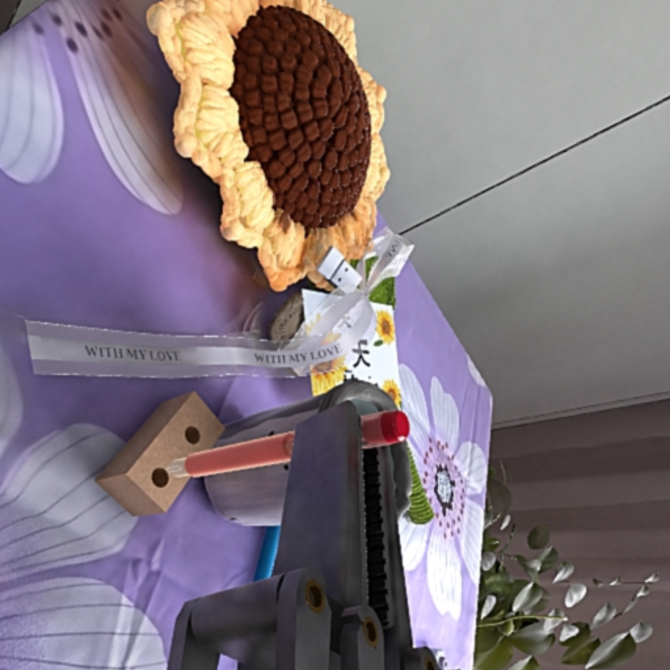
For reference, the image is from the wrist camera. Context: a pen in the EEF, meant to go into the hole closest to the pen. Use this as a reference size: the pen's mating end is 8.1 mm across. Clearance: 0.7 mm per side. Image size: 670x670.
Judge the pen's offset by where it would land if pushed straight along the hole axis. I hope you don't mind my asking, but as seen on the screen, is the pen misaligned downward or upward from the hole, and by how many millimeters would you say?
Upward, 3 mm
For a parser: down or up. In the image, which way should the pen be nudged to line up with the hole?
down
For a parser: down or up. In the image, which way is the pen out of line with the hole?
up
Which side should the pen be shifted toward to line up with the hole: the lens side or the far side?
the lens side
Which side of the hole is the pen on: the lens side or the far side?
the far side
